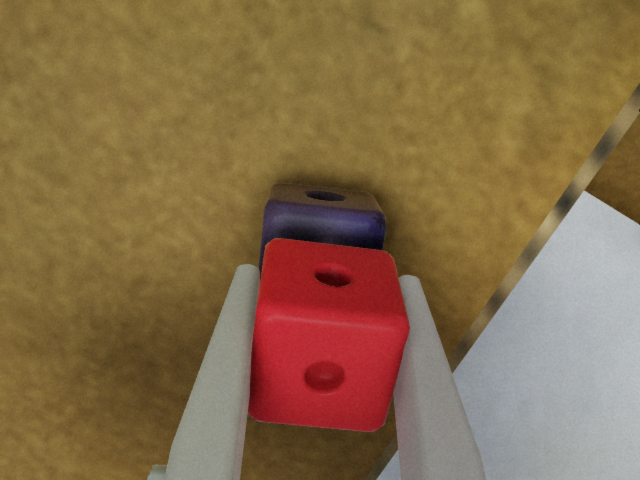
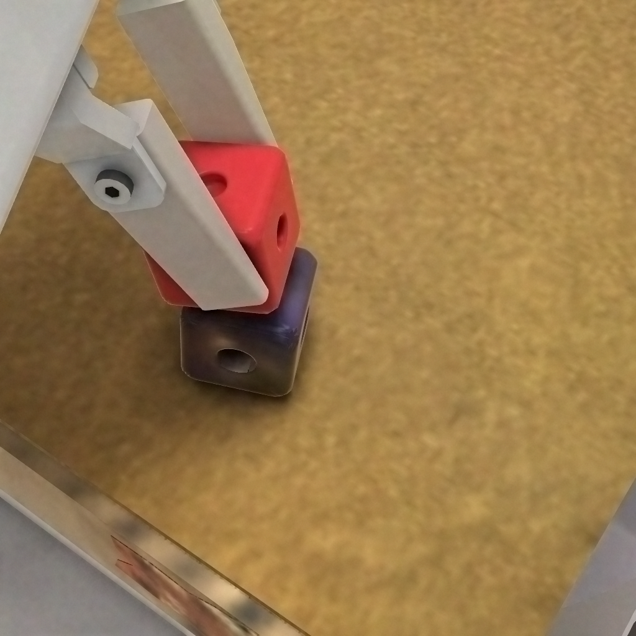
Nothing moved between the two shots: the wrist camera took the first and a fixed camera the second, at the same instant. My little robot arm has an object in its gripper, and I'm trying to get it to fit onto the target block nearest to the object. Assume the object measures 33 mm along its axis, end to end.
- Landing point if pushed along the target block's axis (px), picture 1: [321, 285]
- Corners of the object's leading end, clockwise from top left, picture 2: [195, 218], [302, 226], [276, 318], [163, 307]
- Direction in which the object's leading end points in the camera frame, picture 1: [-0.01, -0.48, 0.88]
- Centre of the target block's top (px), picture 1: [319, 268]

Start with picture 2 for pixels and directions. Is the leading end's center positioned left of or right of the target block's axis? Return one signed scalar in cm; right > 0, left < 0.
-0.50

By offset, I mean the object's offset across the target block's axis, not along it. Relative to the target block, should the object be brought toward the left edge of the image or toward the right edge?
It should be brought toward the right edge.
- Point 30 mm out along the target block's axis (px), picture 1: [322, 310]
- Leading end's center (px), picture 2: [234, 266]
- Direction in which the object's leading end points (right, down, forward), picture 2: [0.13, 0.59, 0.80]

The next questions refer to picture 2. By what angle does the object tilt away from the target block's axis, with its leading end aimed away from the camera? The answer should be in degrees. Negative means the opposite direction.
-1.4

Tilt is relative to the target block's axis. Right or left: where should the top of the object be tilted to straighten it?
right
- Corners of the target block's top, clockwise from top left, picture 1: [266, 204], [386, 217], [369, 328], [255, 317]
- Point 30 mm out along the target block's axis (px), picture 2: [255, 211]
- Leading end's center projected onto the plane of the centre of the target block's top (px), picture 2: [233, 279]

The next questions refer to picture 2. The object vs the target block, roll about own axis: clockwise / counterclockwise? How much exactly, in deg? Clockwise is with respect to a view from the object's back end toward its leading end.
1.2° clockwise

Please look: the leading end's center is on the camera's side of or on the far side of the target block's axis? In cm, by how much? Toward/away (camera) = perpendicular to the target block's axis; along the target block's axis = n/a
0.02 cm to the camera's side
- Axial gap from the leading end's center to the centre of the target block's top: 0.64 cm
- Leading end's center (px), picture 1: [322, 293]
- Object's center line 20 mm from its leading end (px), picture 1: [323, 340]
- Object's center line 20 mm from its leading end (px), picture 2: [220, 218]
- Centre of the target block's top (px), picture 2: [251, 280]
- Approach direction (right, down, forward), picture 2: [-0.09, 0.57, 0.82]

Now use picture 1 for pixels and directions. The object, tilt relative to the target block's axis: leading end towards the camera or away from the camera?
Towards

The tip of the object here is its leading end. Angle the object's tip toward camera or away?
away

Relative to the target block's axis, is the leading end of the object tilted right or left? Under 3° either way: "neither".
neither

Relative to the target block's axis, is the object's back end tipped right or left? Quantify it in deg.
1.4° left
